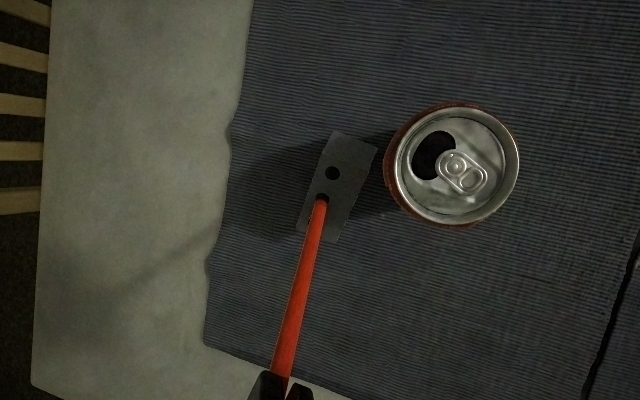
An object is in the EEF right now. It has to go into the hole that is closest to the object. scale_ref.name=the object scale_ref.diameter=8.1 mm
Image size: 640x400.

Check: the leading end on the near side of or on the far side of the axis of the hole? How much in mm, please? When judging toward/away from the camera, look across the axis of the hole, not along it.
near side, 2.8 mm

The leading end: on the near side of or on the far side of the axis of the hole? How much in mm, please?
near side, 2.8 mm

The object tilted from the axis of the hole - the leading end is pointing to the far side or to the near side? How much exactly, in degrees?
near side, 1°

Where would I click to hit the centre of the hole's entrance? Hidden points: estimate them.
(322, 199)

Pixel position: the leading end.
(321, 203)

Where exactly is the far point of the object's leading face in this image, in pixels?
(319, 208)

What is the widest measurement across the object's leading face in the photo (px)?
13 px

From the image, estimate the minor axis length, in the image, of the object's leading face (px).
10 px

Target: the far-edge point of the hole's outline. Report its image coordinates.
(319, 204)

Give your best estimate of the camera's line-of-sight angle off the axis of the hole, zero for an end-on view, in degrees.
35°

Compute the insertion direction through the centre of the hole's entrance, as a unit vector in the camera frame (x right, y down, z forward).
[0.22, -0.53, 0.82]

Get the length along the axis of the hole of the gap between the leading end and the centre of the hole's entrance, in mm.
9.6 mm

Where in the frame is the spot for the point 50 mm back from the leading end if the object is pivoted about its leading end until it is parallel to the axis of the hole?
(299, 254)

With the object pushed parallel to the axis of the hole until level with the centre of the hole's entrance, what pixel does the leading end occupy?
(324, 196)

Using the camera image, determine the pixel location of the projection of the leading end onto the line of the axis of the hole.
(319, 206)
